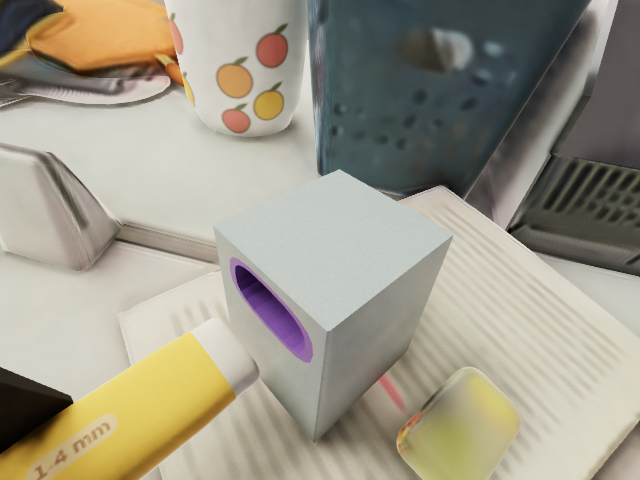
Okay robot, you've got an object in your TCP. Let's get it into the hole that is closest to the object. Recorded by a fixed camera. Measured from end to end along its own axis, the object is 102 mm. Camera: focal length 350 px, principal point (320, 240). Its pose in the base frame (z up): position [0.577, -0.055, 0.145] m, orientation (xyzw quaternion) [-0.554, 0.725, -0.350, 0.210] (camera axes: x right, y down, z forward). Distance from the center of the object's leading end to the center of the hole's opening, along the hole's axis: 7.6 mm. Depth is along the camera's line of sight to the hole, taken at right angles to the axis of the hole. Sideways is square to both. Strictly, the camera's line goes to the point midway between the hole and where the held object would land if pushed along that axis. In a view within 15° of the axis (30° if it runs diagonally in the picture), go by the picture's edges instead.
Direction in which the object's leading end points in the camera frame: [0.73, -0.46, 0.50]
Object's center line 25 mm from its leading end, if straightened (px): (161, 396)

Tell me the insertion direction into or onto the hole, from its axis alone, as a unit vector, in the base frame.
[0.43, -0.90, 0.00]
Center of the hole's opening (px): (267, 307)

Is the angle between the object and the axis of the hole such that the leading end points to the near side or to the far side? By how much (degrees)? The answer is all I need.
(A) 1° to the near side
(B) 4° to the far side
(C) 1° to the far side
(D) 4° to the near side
D
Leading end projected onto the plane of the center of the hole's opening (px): (258, 331)
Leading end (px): (238, 344)

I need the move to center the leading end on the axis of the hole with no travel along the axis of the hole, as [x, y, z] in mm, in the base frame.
[-5.0, -2.4, 18.5]

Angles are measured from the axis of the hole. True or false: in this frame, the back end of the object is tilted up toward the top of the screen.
False

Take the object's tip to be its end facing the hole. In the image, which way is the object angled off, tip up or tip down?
Tip up

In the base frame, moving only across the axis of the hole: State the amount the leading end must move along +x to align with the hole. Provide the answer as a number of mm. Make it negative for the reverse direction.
-5.0

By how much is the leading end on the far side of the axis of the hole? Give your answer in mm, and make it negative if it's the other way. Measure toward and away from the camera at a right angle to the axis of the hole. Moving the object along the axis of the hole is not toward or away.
+18.8

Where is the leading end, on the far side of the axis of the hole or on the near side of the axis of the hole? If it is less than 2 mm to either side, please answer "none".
Far side
